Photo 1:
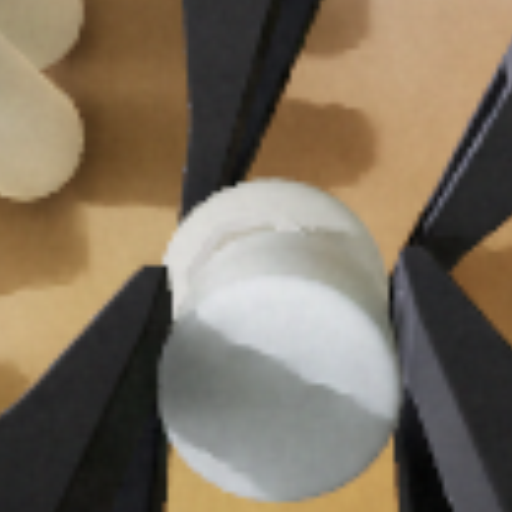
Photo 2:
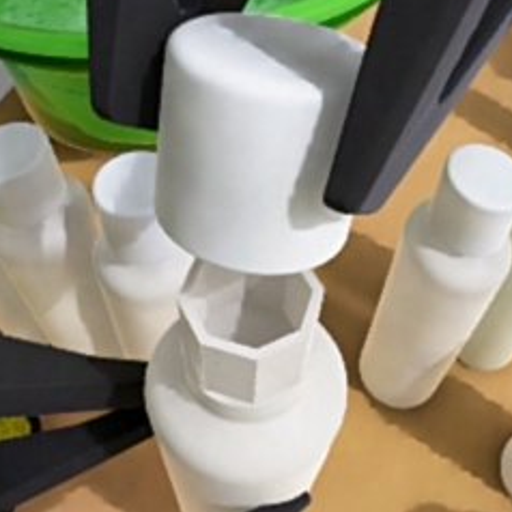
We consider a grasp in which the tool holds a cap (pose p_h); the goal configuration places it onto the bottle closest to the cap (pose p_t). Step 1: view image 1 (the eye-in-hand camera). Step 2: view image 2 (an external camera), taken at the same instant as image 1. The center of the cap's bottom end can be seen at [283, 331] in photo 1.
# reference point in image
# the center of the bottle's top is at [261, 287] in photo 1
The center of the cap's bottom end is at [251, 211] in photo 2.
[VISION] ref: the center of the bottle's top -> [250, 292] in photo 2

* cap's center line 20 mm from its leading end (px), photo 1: [279, 387]
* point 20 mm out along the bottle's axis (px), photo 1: [251, 281]
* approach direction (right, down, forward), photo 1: [0.02, 0.31, 0.95]
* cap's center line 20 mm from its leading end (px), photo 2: [276, 68]
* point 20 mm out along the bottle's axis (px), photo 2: [252, 194]
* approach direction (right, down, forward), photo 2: [0.02, 0.47, 0.88]
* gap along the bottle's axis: 9.4 mm
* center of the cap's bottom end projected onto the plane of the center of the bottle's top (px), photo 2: [250, 254]
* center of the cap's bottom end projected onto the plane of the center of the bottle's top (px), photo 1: [286, 330]
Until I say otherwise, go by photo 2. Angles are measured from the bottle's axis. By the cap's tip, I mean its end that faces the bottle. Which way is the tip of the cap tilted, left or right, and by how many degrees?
Left, 7.1 degrees
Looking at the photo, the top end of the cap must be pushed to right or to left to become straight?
left
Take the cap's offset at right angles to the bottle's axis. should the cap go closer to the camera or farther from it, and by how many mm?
closer to the camera, 6.5 mm
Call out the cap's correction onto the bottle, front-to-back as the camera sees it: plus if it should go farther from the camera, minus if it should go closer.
-6.5 mm
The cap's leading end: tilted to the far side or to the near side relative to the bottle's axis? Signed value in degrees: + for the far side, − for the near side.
-14.7
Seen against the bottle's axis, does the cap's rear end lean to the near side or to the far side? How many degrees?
far side, 14.7 degrees
